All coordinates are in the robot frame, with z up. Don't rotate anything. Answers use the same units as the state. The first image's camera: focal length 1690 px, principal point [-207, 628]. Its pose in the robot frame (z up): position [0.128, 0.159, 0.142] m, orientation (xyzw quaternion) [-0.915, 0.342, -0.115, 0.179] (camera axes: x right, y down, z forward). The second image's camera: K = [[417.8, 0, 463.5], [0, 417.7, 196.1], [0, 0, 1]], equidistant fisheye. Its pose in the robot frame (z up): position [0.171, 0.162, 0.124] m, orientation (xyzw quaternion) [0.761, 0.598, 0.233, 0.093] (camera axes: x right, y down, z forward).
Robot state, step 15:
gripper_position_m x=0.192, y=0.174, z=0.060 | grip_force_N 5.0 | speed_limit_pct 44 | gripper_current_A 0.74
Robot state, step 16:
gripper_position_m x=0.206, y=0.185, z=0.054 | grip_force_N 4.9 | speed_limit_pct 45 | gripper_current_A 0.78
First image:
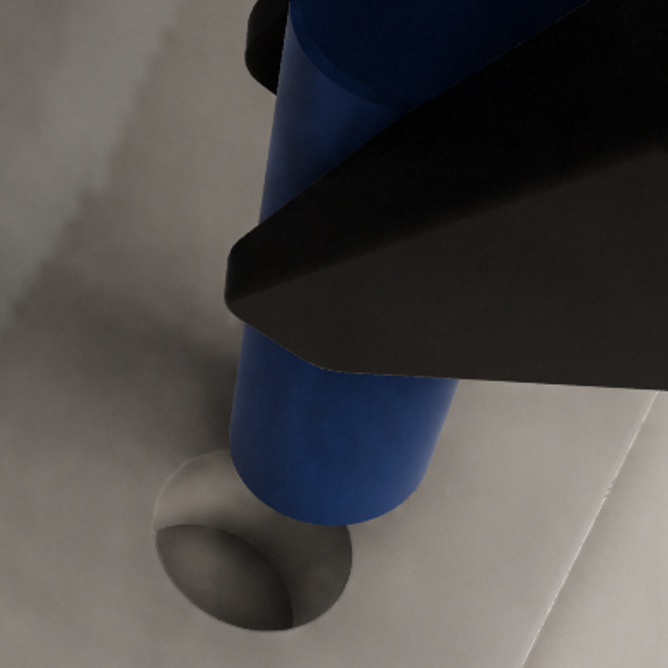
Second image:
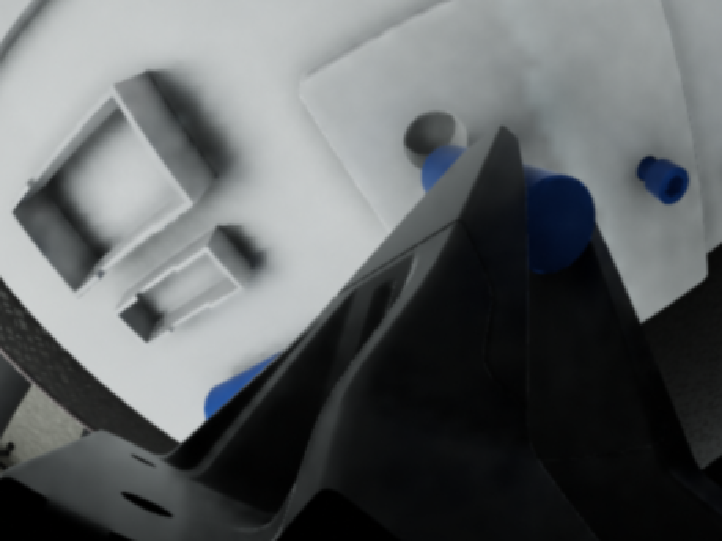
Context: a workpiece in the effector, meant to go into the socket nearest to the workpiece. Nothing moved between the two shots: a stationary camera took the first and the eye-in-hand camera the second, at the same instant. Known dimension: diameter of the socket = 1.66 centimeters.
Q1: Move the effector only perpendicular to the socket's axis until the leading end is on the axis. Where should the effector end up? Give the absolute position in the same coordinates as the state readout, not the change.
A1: x=0.199, y=0.184, z=0.054
